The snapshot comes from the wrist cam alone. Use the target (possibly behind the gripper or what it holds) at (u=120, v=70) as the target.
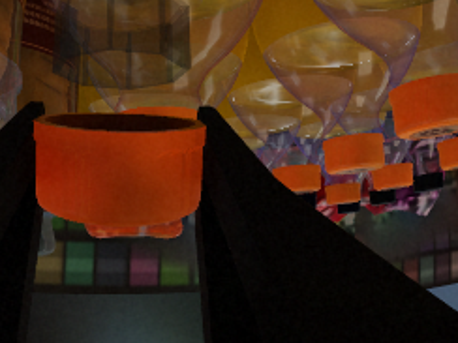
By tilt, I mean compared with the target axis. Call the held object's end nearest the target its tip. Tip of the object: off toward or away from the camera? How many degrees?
Toward, 19°
